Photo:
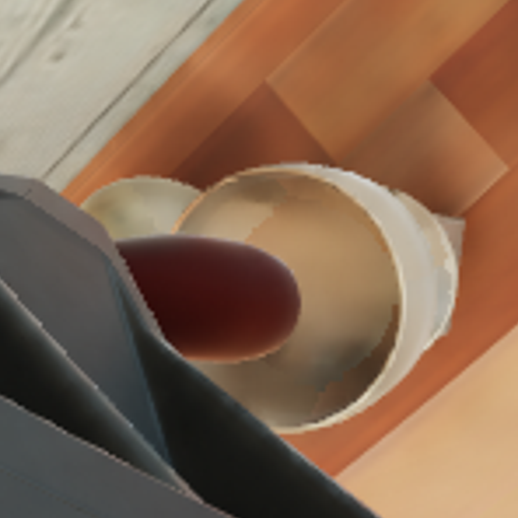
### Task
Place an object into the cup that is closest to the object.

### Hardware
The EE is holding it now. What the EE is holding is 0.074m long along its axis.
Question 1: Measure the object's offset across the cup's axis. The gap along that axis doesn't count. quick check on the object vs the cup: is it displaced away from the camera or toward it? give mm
toward the camera, 2 mm
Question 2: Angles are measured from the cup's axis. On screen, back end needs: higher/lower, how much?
Lower, 9°
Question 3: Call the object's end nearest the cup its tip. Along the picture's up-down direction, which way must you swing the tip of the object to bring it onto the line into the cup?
Upward
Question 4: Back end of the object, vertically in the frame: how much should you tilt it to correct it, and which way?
9°, down
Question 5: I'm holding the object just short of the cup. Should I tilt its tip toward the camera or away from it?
Away from the camera.
